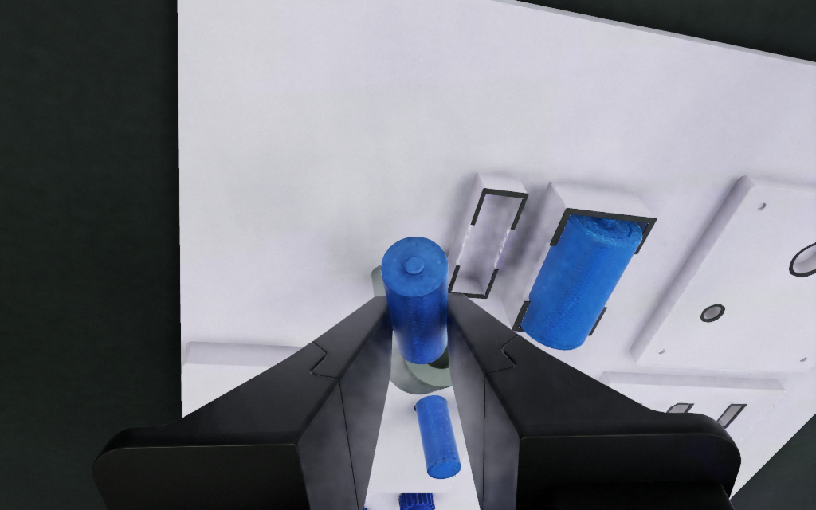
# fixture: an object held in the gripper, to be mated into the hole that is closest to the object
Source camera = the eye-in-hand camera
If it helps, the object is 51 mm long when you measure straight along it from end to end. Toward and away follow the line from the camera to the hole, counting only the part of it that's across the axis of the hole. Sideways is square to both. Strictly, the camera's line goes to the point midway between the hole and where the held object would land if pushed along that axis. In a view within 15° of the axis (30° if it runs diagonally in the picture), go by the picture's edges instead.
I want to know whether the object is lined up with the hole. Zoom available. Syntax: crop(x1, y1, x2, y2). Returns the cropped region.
crop(260, 140, 600, 480)
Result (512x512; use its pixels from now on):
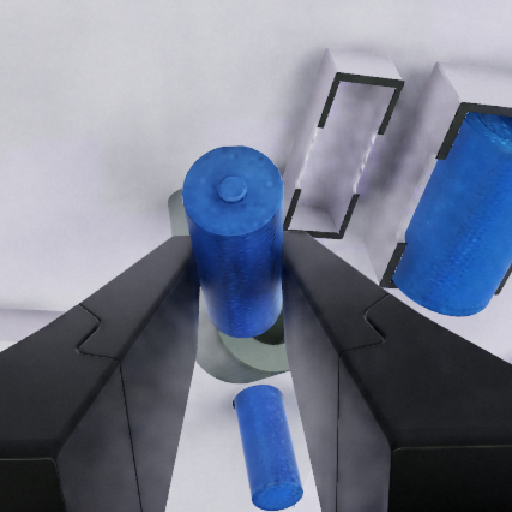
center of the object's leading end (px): x=243, y=302
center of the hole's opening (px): x=272, y=309
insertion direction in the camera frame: [-0.25, 0.30, 0.92]
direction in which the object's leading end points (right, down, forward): [0.06, 0.45, 0.89]
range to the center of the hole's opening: 20.1 cm
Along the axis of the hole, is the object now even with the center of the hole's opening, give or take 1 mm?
no
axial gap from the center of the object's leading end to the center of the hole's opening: 25 mm
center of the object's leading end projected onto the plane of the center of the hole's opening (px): x=213, y=321
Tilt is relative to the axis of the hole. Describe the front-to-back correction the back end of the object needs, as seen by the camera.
Leaning away from the camera
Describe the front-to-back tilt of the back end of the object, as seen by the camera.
Leaning toward the camera
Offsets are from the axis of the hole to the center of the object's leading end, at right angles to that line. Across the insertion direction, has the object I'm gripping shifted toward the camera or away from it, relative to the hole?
It has shifted toward the camera.
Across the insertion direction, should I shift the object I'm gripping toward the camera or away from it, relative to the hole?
I should shift it away from the camera.
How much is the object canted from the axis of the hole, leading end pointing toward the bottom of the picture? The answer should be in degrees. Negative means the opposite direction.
17
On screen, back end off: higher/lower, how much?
Higher, 17°
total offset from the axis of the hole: 14 mm
